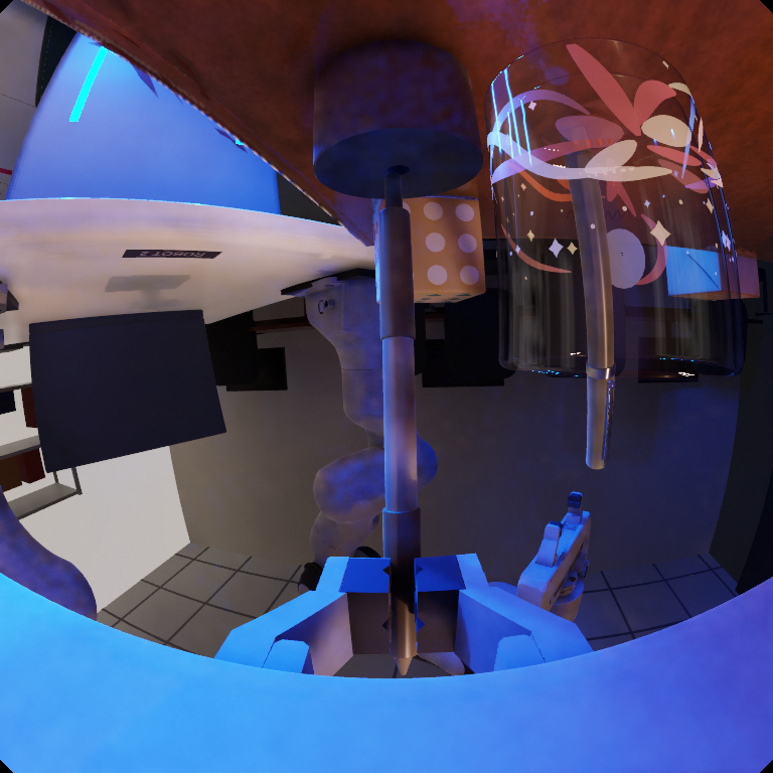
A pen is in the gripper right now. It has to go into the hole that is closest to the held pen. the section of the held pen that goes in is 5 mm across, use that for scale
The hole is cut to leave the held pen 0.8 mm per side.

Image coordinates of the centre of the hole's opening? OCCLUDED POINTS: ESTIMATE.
x=398, y=170
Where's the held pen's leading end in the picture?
x=392, y=176
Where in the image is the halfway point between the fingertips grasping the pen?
x=402, y=578
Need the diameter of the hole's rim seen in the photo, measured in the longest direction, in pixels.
23 px
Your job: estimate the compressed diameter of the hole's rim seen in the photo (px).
9 px
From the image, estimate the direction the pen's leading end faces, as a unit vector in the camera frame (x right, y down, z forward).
[-0.02, -0.99, 0.12]
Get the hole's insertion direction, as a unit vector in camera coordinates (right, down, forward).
[-0.05, -0.99, -0.13]
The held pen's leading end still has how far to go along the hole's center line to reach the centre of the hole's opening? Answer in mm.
1 mm
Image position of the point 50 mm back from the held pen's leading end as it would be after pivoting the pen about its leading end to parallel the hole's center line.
x=401, y=341
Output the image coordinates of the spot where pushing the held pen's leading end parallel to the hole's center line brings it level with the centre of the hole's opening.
x=392, y=174
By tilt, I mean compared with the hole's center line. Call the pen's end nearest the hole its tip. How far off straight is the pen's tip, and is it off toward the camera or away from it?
14°, away from the camera
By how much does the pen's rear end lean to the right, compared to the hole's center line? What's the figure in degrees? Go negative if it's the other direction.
-1
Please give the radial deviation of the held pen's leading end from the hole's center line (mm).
3 mm
